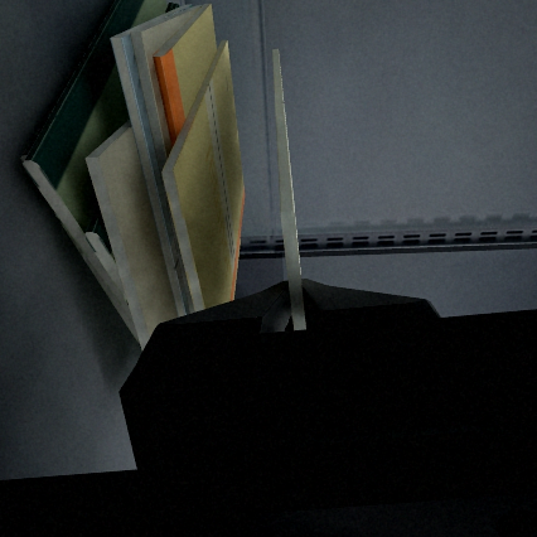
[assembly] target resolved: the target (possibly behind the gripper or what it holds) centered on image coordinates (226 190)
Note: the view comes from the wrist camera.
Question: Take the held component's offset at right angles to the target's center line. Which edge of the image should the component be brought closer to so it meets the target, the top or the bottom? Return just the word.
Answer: top
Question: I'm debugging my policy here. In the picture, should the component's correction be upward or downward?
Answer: Upward
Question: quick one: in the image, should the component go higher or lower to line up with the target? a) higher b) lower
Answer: a
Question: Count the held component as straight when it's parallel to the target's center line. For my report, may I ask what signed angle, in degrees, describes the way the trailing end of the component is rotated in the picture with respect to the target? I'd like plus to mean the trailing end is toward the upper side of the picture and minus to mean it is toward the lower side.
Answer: +3°
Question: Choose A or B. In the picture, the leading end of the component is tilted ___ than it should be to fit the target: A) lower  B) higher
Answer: A
